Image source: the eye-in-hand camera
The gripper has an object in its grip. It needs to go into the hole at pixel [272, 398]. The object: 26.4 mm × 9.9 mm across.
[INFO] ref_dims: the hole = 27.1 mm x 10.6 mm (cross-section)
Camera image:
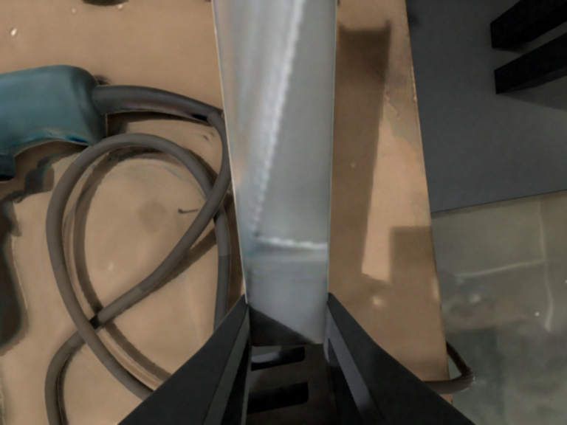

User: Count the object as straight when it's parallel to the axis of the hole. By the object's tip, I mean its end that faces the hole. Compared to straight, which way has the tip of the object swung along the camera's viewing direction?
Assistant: Away from the camera

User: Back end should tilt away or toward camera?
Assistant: away

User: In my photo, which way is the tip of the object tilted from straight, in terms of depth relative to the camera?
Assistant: Away from the camera

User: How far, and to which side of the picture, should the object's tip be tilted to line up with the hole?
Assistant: 7° to the right

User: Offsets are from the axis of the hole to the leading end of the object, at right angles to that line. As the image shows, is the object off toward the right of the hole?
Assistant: Yes

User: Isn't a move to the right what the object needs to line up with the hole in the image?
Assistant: No

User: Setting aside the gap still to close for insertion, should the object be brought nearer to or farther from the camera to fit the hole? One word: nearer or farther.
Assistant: farther
